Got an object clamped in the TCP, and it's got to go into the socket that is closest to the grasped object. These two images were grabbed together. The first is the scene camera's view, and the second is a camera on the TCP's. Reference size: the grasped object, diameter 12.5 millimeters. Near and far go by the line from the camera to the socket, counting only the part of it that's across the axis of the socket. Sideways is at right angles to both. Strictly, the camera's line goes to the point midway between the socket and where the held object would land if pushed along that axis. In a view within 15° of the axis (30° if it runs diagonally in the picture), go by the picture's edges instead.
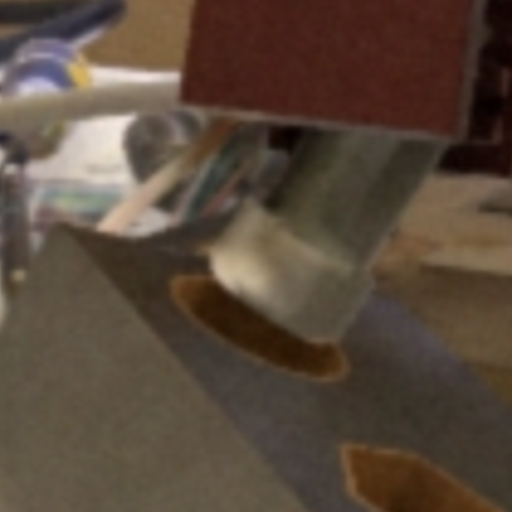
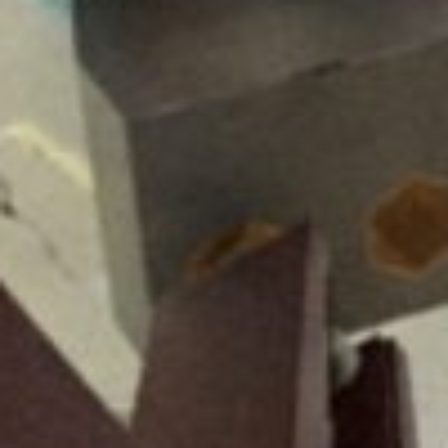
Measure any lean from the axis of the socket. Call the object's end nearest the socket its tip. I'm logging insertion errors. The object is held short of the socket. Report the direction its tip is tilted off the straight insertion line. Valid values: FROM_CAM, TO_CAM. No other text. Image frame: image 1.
TO_CAM
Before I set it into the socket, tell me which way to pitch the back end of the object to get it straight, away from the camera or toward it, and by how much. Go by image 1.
Toward the camera by 8.6°
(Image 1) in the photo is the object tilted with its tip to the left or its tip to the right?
left
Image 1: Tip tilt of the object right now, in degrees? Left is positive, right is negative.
+6.4°
